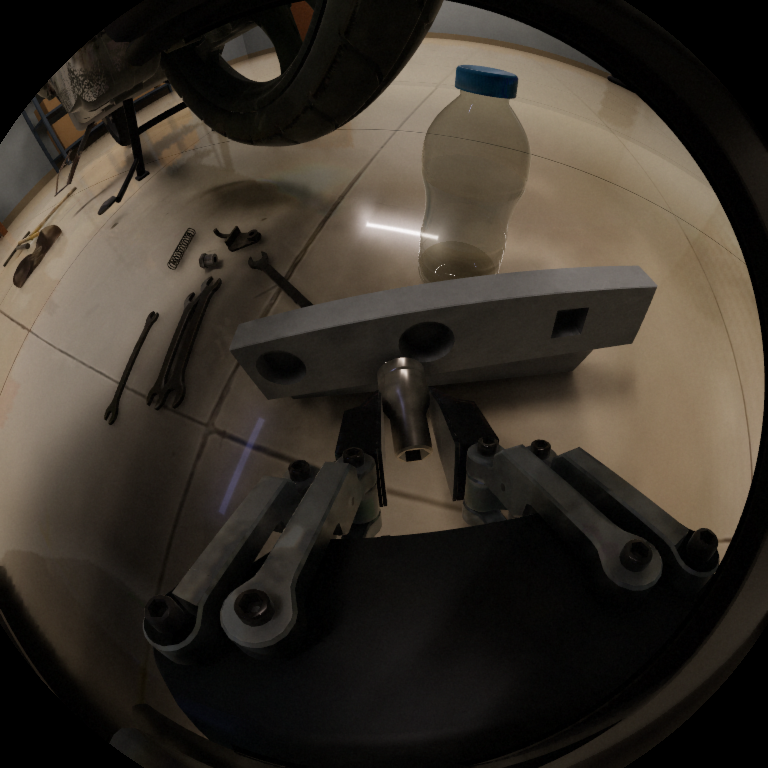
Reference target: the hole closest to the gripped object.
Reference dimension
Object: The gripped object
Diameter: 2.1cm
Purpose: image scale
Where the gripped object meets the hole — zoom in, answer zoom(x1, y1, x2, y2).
zoom(280, 310, 500, 530)
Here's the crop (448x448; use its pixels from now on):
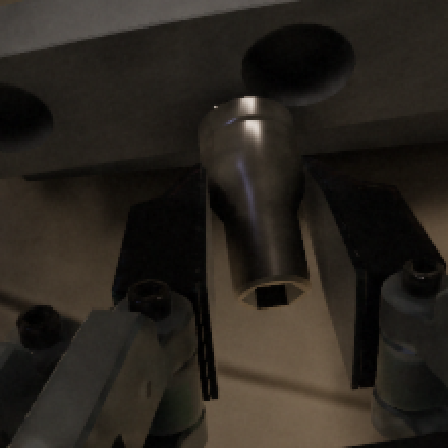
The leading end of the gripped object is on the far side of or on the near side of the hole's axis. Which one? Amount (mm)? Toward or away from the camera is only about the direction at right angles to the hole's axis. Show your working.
Leading end at (244, 122), hole at (298, 67)
Gap along the axis ≈ 1.2 mm
Pushed straight in, it lands at (244, 118)
Its miss has a component of 42.5 px to the far side
Scale that way ≈ 3.17 px/mm
Offset = 42.5 / 3.17 = 13.4 mm
Final answer: 13.4 mm to the far side
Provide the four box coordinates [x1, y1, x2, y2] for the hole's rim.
[241, 23, 355, 106]
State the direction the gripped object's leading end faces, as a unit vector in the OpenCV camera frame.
[-0.10, -0.79, 0.60]
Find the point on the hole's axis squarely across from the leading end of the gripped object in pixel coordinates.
(299, 71)
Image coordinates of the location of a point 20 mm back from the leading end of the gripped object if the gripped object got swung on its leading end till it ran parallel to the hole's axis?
(251, 197)
